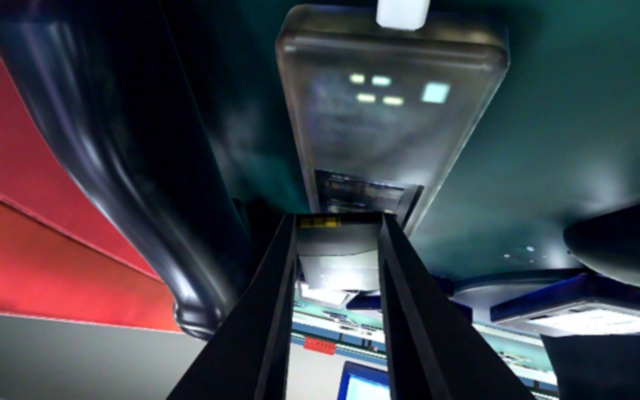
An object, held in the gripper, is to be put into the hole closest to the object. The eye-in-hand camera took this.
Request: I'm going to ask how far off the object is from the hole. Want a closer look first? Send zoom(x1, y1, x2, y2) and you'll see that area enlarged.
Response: zoom(270, 90, 490, 310)
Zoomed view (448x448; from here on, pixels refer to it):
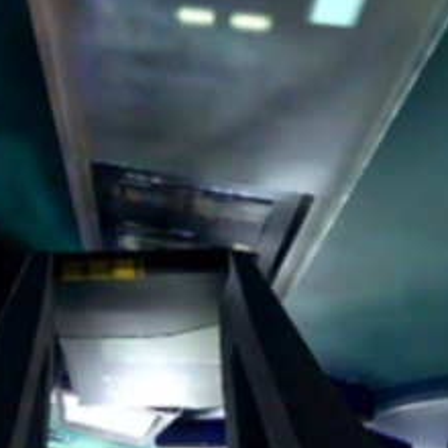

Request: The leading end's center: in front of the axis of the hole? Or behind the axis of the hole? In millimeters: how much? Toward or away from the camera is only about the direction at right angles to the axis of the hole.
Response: behind, 12 mm

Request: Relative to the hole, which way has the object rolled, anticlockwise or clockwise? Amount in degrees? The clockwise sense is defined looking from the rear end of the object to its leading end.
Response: anticlockwise, 2°

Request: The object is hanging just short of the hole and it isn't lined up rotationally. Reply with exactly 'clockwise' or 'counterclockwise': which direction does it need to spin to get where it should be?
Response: clockwise

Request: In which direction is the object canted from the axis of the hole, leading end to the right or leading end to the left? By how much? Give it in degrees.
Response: left, 11°

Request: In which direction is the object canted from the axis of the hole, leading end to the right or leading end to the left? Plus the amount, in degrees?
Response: left, 11°

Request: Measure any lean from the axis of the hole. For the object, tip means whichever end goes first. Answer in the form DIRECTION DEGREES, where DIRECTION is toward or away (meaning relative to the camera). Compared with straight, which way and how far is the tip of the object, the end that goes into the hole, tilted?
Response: away 12

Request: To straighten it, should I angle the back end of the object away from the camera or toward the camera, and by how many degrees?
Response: Away from the camera, 12 degrees

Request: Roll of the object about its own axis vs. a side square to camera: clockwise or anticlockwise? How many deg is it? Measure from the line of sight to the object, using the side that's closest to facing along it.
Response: anticlockwise, 1°

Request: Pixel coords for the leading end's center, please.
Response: (140, 321)

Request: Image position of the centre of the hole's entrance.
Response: (188, 250)

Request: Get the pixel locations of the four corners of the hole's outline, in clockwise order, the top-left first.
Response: (87, 160), (317, 194), (259, 313), (108, 285)

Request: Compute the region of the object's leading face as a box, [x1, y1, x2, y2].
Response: [41, 244, 233, 376]

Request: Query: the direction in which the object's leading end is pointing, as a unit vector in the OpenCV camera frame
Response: [0.02, -0.78, 0.63]

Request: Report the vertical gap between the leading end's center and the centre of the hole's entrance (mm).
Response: 13 mm

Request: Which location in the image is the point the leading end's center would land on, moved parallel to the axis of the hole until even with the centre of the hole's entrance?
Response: (151, 267)
